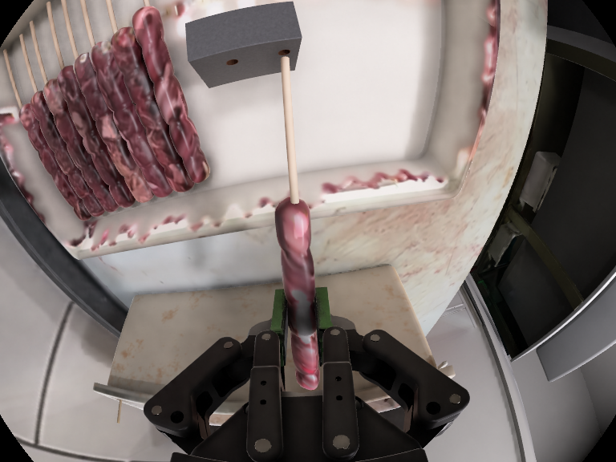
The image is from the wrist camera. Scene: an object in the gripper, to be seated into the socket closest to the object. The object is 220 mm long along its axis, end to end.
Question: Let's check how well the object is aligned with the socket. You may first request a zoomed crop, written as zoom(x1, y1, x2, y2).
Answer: zoom(240, 30, 340, 130)
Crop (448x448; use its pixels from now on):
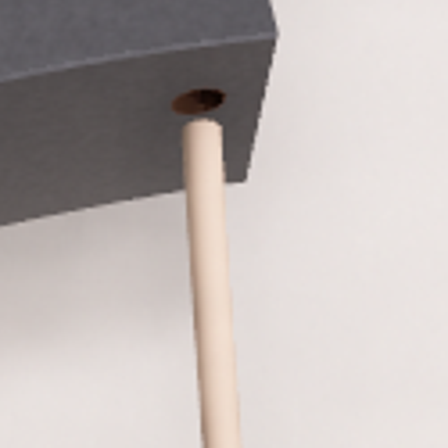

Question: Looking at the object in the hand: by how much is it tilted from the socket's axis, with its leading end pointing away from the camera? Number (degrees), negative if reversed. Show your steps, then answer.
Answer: If it were straight, the object would be seen about 63° from end-on
It's seen about 69° from end-on
Its back end leans 69 - 63 = 6° further from the camera, so its leading end points nearer to the camera
Answer: -6

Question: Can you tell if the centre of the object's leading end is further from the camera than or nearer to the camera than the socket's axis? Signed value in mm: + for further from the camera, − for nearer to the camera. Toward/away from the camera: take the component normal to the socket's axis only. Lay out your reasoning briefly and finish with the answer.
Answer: Leading end at (200,125), socket at (198,101)
Gap along the axis ≈ 3.1 mm
Pushed straight in, it lands at (195,101)
Its miss has a component of 0.5 px nearer to the camera
Scale that way ≈ 4.0 px/mm
Offset = 0.5 / 4.0 = 0.1 mm
Answer: -0.1

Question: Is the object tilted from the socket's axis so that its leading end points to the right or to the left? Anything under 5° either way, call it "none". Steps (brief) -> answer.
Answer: Leading end at (200,125)
30 mm back along its center line: (217,385)
If it were straight, that would be at (252,375)
The difference has a component of 37.0 px to the left
At about 9.69 px/mm, that's 37.0 / 9.69 = 3.8 mm
Its back end leans asin(3.8 / 30) = 7° that way, so its leading end points to the right
Answer: Right

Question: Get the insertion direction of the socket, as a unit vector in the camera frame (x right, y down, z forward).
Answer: [-0.19, -0.95, -0.24]

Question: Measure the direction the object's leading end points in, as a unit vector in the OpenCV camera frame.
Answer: [-0.06, -0.94, -0.33]

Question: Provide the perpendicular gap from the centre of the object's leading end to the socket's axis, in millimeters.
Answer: 0.3 mm
